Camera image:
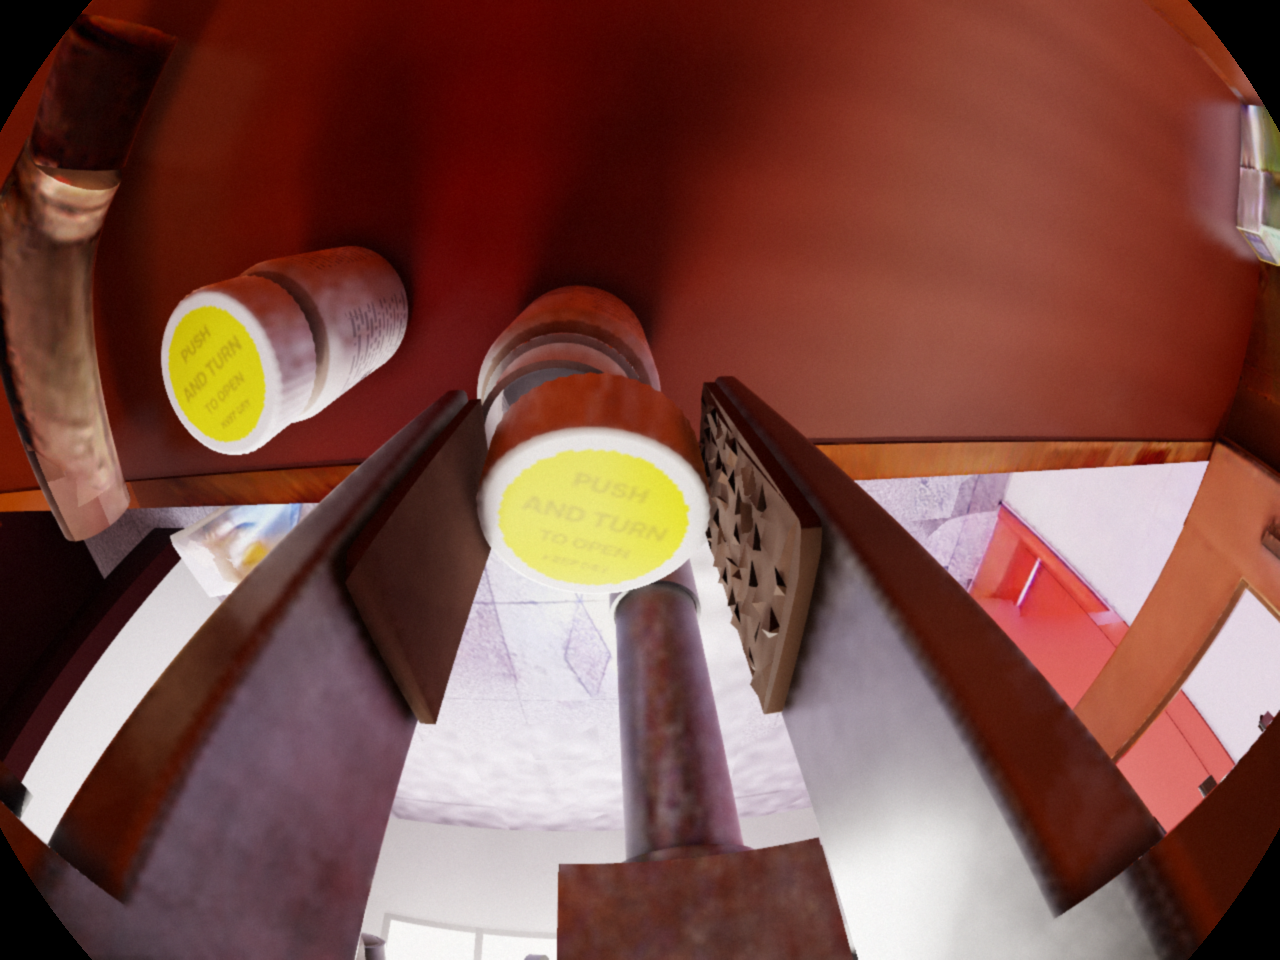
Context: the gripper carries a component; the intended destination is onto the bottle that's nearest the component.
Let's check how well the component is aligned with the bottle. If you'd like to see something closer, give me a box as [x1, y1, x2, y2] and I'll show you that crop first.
[400, 220, 830, 650]
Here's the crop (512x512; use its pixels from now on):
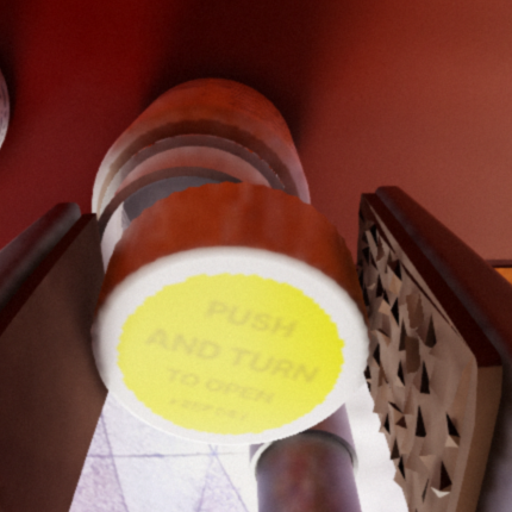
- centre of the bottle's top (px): (189, 264)
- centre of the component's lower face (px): (231, 293)
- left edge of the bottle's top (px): (89, 253)
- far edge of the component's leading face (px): (218, 378)
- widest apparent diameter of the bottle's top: 201 px
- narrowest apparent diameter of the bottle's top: 181 px
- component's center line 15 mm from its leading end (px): (230, 364)
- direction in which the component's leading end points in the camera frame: [-0.06, -0.64, 0.76]
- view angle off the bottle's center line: 25°
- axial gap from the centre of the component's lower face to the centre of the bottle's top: 3.8 mm
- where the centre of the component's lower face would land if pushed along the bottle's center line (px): (232, 281)
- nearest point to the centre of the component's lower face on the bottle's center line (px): (187, 275)
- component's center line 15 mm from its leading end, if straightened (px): (229, 346)

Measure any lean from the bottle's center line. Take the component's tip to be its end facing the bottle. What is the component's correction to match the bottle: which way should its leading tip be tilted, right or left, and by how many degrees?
Right, 2 degrees

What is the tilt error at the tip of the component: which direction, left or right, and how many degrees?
Left, 2°

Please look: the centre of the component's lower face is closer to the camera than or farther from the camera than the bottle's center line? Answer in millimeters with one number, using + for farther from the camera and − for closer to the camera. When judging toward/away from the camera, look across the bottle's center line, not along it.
2.1

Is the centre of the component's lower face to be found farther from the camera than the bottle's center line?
yes

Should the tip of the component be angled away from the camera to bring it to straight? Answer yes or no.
yes

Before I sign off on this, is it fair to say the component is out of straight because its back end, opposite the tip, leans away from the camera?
Yes
